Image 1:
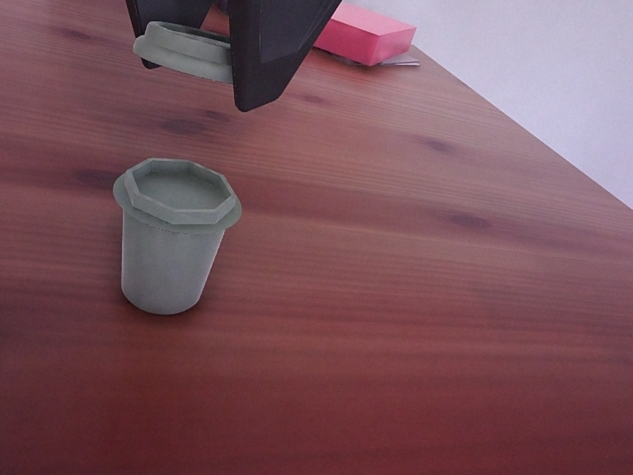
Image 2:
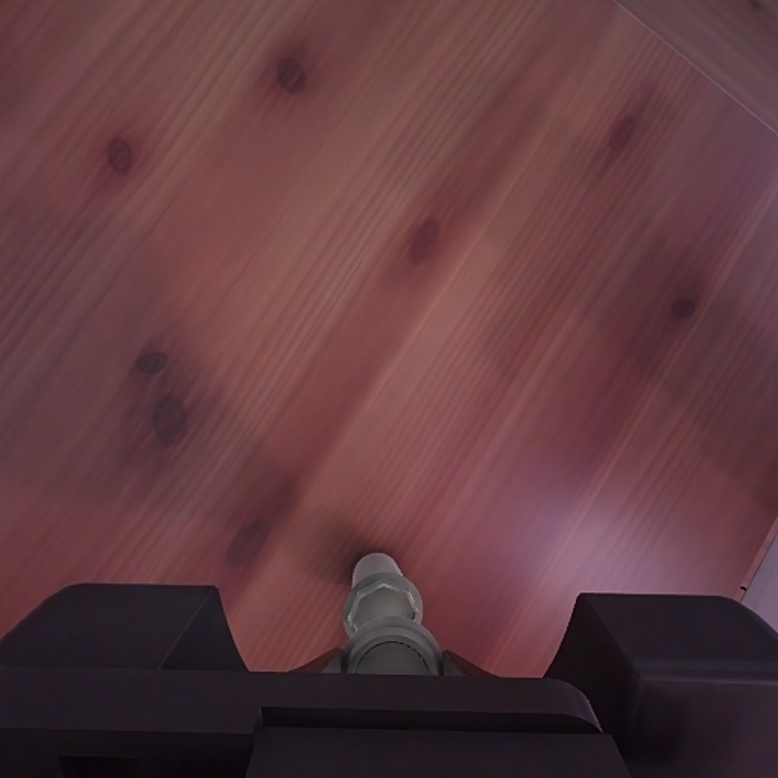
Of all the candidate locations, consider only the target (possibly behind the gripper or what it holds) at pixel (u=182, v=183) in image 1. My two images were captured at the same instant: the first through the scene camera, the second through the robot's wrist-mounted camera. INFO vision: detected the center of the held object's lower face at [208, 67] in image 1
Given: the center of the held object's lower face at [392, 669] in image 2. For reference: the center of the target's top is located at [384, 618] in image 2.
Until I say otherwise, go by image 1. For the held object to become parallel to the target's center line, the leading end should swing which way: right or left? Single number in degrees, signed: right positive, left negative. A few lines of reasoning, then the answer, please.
Leading end at [208, 67]
10 mm back along its center line: [215, 26]
If it were straight, that would be at [216, 27]
The difference has a component of 1.0 px left
At about 4.28 px/mm, that's 1.0 / 4.28 = 0.2 mm
Its rear end leans asin(0.2 / 10) = 1° that way, so its leading end points right
Answer: -1
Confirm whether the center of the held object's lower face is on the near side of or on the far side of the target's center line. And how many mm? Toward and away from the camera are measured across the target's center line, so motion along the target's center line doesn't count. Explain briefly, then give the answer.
Image 1: leading end at [208, 67], target at [182, 183]
Image 2: leading end at [392, 669], target at [384, 618]
Let g be the gap along the axis, d the offset away from image 1's camera, and s the offset to the right in image 1
s ≈ 0.6 mm
In image 1 it looks 29.8 mm out along the axis: 0.87 g + 0.49 d = 29.8
In image 2 it looks 15.4 mm out along the axis: 0.53 g - 0.67 d - 0.52 s = 15.4
Solving: g = 32.8 mm, d = 2.5 mm
Answer: Far side, 2.5 mm
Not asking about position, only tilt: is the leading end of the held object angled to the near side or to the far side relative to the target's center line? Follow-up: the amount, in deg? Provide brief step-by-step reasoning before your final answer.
Leading end at [208, 67]
10 mm back along its center line: [215, 26]
If it were straight, that would be at [216, 27]
The difference has a component of 1.6 px to the far side
At about 0.99 px/mm, that's 1.6 / 0.99 = 1.6 mm
Its rear end leans asin(1.6 / 10) = 9° that way, so its leading end points to the near side
Answer: Near side, 9 deg
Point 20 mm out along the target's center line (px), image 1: [195, 117]
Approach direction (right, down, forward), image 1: [-0.30, 0.81, 0.51]
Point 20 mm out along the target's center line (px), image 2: [390, 649]
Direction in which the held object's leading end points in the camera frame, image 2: [0.01, 0.08, 1.00]
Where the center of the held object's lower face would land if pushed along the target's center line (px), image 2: [381, 614]
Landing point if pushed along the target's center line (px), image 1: [185, 180]
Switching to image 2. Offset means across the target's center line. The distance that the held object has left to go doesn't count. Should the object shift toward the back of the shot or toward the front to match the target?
Toward the back
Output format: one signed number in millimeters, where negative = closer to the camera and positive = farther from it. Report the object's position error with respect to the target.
-2.2
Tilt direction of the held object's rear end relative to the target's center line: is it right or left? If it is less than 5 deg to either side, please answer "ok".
Left
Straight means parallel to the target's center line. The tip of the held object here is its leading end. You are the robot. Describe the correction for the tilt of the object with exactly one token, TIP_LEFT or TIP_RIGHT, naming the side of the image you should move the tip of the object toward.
TIP_LEFT
